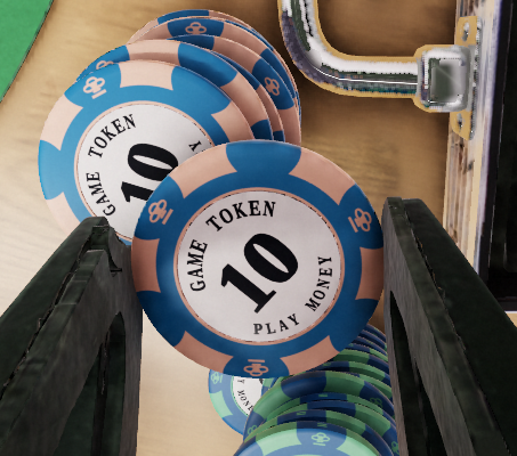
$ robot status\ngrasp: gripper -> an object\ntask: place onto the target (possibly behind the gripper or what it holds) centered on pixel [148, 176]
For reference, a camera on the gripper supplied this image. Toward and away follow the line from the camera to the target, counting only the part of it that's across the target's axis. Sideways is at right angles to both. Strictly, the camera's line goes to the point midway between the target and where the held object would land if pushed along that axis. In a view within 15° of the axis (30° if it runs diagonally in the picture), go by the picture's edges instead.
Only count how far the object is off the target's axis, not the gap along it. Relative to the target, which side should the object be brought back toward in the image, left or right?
Left
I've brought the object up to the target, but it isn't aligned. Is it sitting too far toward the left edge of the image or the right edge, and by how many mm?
The right edge, 23.1 mm
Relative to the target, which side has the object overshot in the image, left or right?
Right
